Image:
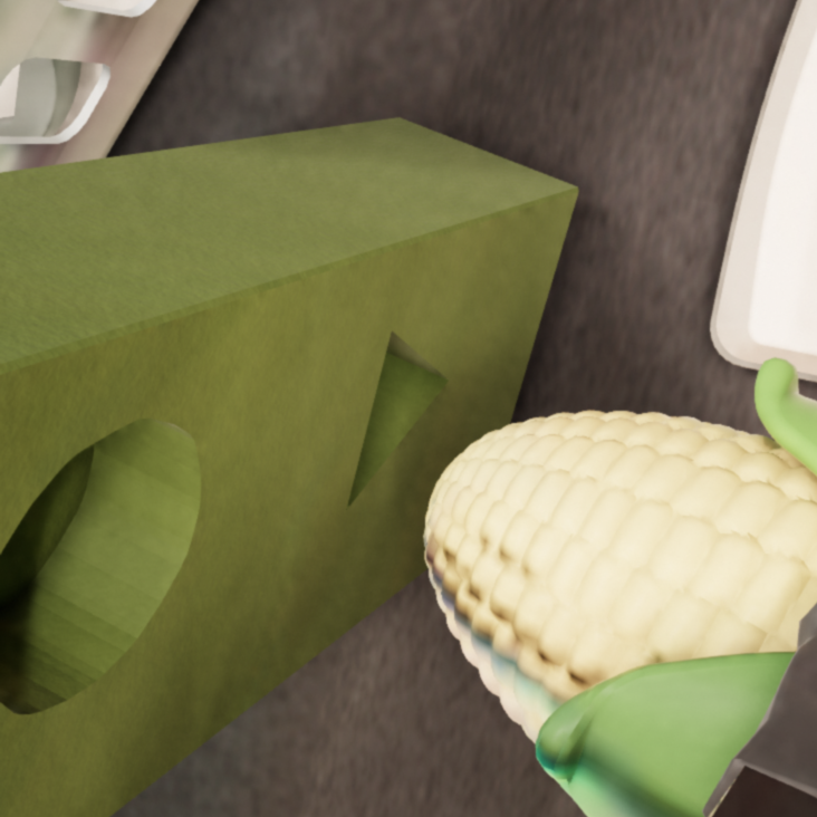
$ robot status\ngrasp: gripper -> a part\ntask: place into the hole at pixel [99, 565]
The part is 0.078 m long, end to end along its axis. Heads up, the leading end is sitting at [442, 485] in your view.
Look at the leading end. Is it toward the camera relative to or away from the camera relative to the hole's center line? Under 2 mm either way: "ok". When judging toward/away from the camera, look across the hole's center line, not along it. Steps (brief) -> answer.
Leading end at [442, 485], hole at [99, 565]
Gap along the axis ≈ 22.0 mm
Pushed straight in, it lands at [264, 401]
Its miss has a component of 65.7 px away from the camera
Scale that way ≈ 4.84 px/mm
Offset = 65.7 / 4.84 = 13.6 mm
Answer: Away

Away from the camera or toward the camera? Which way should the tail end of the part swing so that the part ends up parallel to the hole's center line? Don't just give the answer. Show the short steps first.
If it were straight, the part would be seen about 71° from end-on
It's seen about 68° from end-on
Its tail end leans 71 - 68 = 3° toward the camera, so its leading end points away from the camera
Answer: Away

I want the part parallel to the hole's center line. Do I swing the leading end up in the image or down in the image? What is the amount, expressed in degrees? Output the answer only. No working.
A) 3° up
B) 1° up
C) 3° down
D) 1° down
C
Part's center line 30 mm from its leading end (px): [702, 623]
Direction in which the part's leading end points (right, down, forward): [-0.85, -0.42, 0.32]
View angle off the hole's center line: 61°
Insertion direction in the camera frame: [-0.88, -0.39, 0.26]
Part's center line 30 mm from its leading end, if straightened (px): [710, 611]
